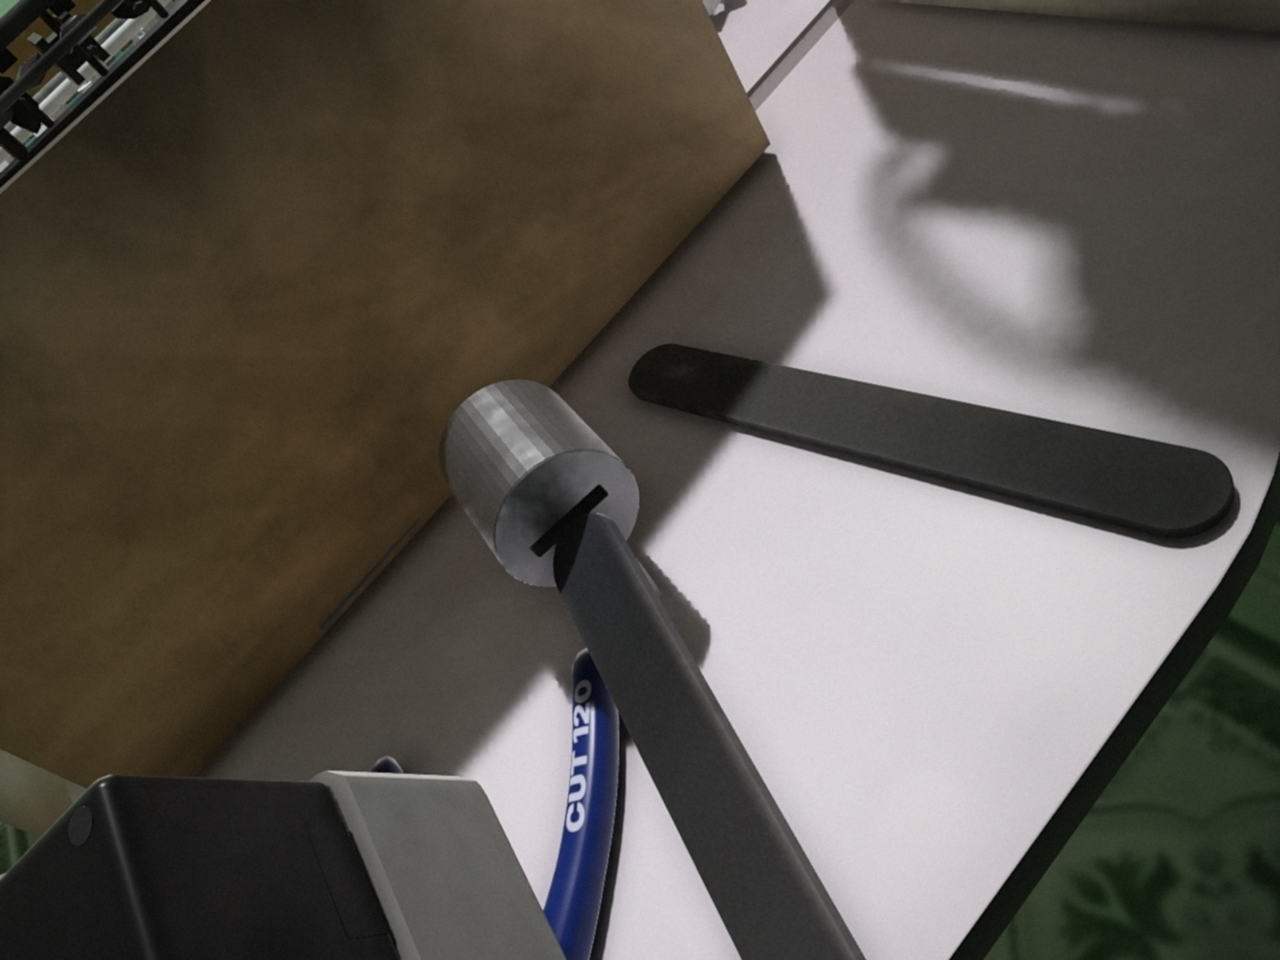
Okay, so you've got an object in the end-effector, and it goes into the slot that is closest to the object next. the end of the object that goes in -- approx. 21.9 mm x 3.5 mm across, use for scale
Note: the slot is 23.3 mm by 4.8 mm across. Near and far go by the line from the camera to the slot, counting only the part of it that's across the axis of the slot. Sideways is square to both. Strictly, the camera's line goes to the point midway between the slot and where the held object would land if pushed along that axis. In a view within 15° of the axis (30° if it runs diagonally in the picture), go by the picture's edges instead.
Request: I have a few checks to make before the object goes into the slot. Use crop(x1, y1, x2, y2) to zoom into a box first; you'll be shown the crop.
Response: crop(390, 440, 740, 790)
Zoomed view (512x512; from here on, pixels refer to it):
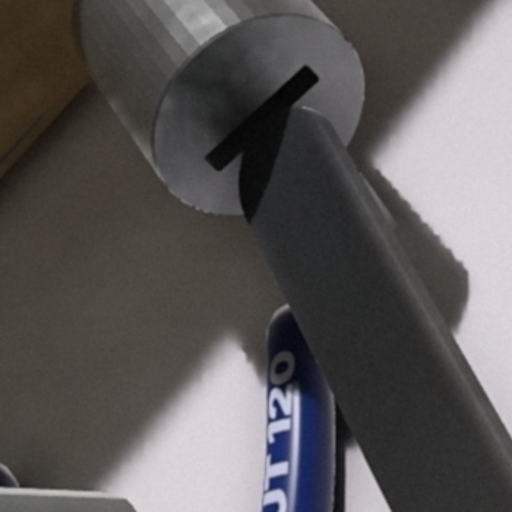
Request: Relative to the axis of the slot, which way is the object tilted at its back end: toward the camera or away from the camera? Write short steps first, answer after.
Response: If it were straight, the object would be seen about 41° from end-on
It's seen about 51° from end-on
Its back end leans 51 - 41 = 10° away from the camera, so its leading end points toward the camera
Final answer: away
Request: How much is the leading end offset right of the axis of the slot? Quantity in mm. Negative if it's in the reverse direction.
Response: -0.6
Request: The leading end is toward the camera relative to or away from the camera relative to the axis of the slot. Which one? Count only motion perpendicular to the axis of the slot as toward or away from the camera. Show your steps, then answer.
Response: Leading end at (264, 126), slot at (262, 118)
Gap along the axis ≈ 1.3 mm
Pushed straight in, it lands at (261, 123)
Its miss has a component of 2.8 px away from the camera
Scale that way ≈ 4.57 px/mm
Offset = 2.8 / 4.57 = 0.6 mm
Final answer: away
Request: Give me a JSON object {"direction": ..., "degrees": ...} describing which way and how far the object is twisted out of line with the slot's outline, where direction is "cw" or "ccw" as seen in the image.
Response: {"direction": "ccw", "degrees": 23}
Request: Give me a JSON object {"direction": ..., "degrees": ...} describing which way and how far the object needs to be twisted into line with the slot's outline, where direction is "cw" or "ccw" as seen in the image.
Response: {"direction": "cw", "degrees": 23}
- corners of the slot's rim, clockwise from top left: (202, 158), (306, 63), (321, 79), (218, 173)
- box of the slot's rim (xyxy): [202, 63, 321, 173]
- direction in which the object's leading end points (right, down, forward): [-0.41, -0.66, 0.63]
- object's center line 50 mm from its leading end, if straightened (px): (408, 304)
